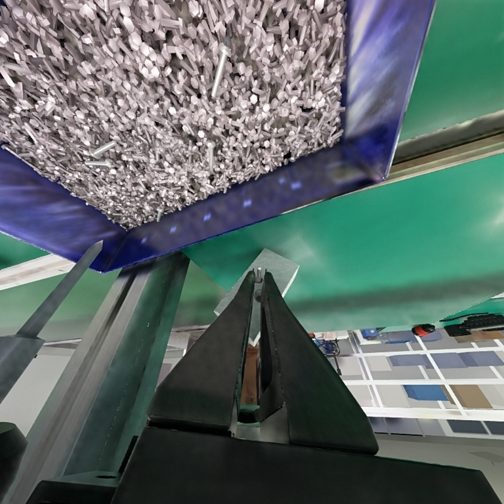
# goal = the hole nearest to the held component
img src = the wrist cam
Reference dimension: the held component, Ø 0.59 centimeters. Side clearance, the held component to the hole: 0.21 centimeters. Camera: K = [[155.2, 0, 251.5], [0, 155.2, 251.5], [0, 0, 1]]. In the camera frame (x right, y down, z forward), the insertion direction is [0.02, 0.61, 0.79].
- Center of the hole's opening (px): [260, 295]
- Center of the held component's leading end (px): [258, 281]
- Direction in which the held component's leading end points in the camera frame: [0.01, 0.60, 0.80]
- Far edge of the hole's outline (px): [261, 289]
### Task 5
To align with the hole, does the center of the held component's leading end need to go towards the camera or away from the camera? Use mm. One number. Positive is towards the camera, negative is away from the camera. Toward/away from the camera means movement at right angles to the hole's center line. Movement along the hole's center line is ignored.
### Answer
+2
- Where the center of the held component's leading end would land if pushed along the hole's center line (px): [258, 293]
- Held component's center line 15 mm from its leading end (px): [259, 270]
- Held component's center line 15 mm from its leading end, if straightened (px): [258, 270]
